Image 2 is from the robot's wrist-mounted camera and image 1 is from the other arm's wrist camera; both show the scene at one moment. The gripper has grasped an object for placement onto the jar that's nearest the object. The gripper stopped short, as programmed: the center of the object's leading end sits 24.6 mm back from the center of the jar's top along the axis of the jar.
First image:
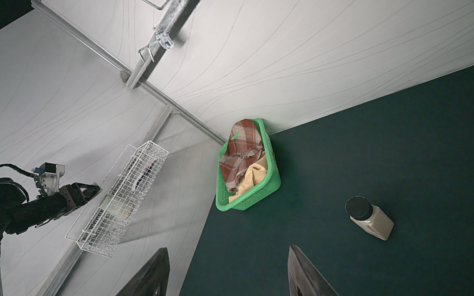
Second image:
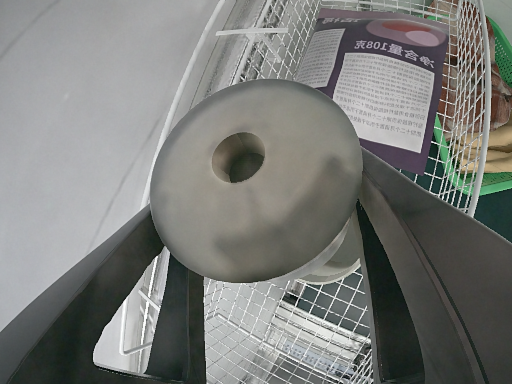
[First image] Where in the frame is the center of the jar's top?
[103, 200]
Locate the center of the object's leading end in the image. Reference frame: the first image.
[95, 195]
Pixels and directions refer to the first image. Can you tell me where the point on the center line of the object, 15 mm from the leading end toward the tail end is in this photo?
[92, 191]
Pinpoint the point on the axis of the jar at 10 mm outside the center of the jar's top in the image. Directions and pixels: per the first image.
[99, 198]
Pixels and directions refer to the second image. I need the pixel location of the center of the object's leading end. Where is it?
[276, 207]
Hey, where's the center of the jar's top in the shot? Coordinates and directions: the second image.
[315, 231]
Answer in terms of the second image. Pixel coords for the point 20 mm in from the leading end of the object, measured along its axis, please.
[259, 185]
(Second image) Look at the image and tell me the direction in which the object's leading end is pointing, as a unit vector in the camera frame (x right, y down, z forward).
[0.30, 0.35, 0.89]
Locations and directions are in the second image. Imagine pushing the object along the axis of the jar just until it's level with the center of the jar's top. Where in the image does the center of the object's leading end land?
[298, 209]
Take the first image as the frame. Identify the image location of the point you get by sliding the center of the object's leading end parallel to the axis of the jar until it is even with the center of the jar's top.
[103, 198]
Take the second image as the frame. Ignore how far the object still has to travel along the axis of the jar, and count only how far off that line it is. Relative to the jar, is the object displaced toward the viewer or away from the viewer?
Away from the viewer
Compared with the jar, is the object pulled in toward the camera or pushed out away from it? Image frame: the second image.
Pushed out
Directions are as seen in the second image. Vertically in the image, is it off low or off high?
High
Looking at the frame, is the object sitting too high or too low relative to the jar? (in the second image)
Too high
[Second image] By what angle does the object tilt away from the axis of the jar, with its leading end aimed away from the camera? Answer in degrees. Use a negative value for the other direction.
11
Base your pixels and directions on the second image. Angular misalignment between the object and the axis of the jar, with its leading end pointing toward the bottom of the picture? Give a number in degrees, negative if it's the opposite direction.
14
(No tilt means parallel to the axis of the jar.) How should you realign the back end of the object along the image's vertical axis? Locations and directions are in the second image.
Tilt it down
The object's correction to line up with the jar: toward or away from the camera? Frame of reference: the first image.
Toward
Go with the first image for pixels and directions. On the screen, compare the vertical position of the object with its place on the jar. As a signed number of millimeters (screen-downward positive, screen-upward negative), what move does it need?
+5.4 mm
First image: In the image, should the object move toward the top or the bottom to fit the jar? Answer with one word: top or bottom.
bottom
